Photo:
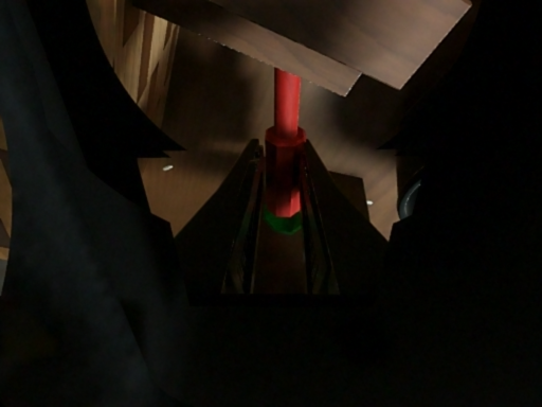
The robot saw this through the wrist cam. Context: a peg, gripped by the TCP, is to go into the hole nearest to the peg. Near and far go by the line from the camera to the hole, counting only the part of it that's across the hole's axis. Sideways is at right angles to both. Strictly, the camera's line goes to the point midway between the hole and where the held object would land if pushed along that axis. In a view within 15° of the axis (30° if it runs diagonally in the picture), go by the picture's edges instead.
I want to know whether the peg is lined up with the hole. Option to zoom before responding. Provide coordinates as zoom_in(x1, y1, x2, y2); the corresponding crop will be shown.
zoom_in(170, 100, 360, 290)
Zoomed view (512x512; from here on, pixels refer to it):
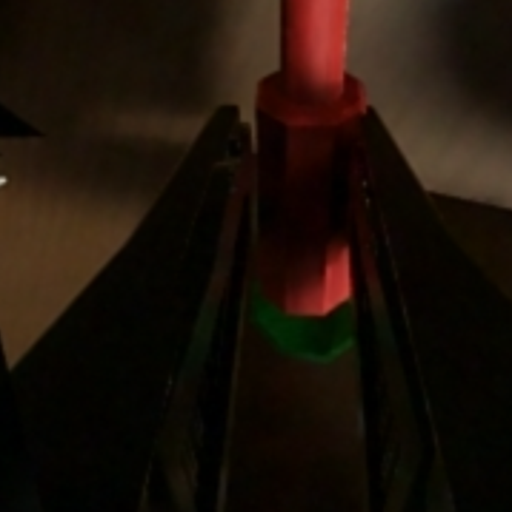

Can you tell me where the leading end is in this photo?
(304, 285)

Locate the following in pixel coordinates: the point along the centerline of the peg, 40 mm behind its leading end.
(311, 61)

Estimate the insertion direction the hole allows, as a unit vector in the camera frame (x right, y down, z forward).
[-0.25, 0.58, 0.77]

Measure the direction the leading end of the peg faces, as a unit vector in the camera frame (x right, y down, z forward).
[0.00, 0.71, 0.71]

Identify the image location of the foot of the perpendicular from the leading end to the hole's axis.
(318, 287)

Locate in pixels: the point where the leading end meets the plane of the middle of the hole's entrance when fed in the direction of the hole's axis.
(291, 310)

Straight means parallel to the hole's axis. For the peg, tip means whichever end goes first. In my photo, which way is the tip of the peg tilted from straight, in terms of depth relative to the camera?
Toward the camera

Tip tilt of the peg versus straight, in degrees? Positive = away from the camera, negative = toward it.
-2°

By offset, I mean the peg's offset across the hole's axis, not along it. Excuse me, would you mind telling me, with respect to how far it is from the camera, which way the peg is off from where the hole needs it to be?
Too near the camera

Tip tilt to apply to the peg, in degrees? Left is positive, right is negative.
+17°

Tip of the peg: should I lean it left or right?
Left.
